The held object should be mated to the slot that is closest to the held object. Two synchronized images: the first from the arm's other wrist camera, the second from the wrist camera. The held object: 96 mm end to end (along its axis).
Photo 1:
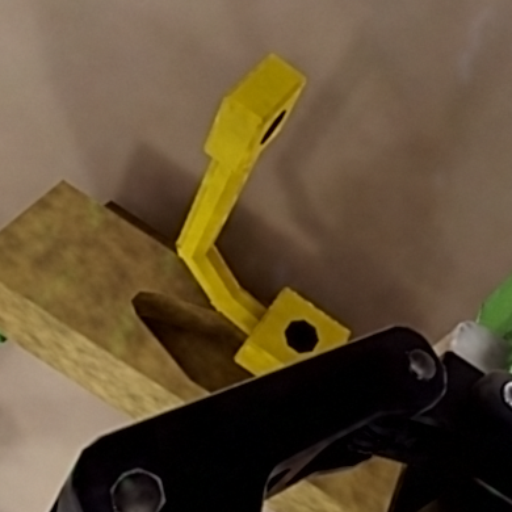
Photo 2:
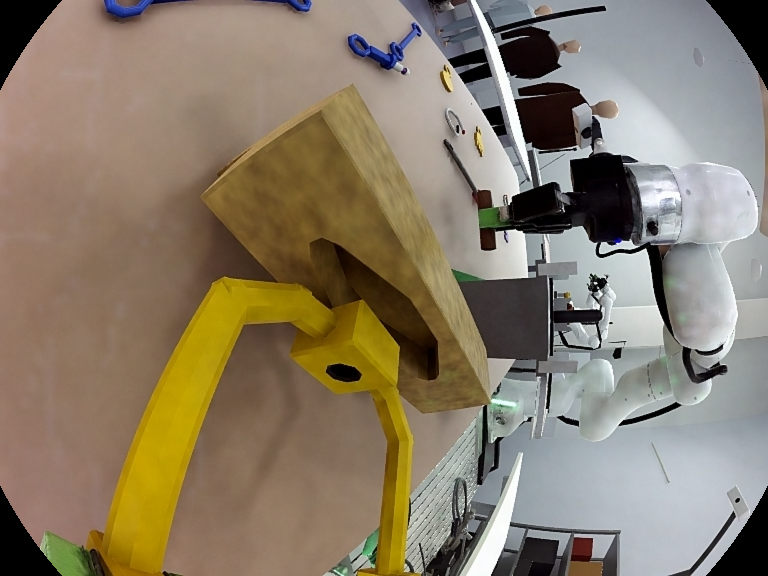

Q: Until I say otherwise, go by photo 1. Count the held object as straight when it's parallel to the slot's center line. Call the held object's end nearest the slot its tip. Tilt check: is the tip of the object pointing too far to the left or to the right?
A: left
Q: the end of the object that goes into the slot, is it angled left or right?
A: left
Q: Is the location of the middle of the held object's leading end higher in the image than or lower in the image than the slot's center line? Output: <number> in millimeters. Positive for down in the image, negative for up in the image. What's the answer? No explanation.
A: -5.6
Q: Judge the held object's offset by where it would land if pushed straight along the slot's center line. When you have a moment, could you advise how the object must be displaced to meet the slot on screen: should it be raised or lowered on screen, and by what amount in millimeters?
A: Lowered, 5.6 mm
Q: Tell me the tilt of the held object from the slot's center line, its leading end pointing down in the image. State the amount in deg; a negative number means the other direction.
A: -3
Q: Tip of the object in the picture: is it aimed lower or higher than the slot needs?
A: higher
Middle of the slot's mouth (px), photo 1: (246, 369)
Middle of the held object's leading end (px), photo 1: (285, 354)
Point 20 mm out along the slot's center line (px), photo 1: (263, 342)
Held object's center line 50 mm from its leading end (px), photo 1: (344, 289)
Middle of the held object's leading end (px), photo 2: (351, 331)
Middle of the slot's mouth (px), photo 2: (389, 330)
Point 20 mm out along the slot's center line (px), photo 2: (384, 383)
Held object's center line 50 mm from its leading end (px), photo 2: (323, 485)
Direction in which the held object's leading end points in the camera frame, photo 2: [0.09, -0.69, 0.72]
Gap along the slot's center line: 3.3 mm
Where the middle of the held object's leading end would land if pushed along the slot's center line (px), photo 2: (353, 323)
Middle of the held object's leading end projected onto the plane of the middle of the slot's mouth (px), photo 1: (282, 358)
